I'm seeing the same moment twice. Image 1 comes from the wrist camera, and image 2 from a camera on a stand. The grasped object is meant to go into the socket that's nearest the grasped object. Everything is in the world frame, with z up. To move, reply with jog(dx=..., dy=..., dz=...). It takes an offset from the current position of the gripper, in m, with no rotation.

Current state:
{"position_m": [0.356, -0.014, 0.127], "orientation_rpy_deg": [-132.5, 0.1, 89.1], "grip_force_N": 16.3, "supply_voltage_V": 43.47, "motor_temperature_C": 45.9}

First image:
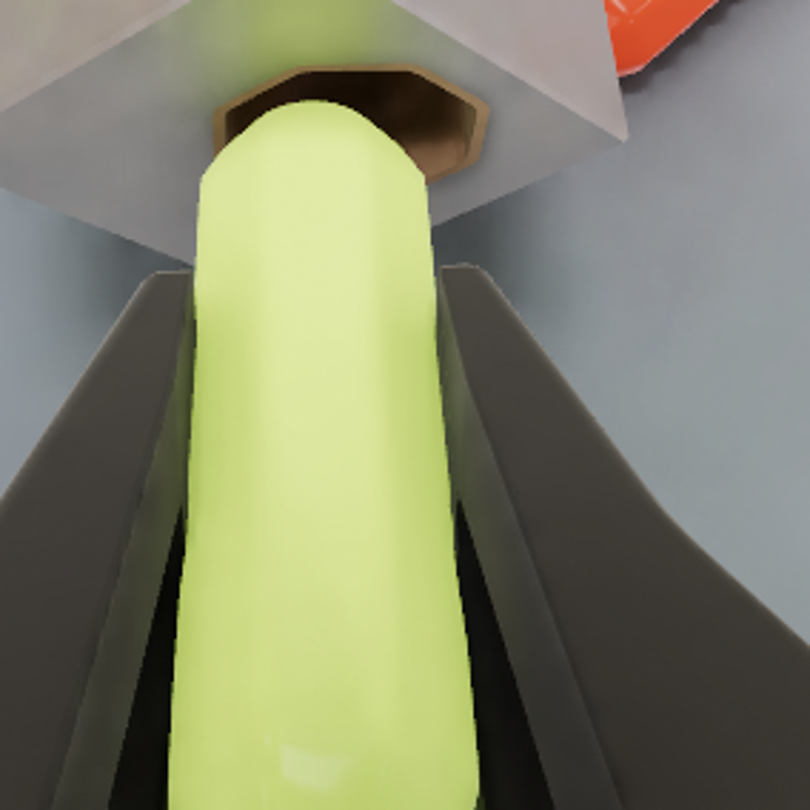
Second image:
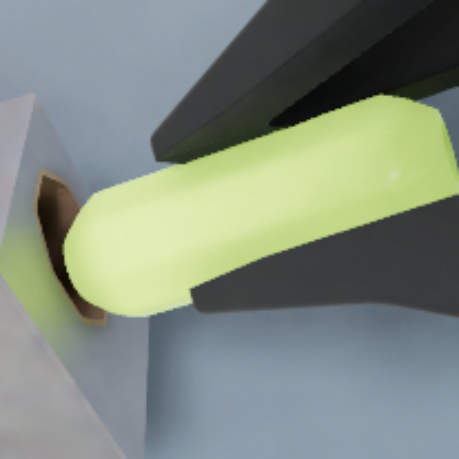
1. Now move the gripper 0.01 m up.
jog(dx=0.000, dy=0.000, dz=0.010)
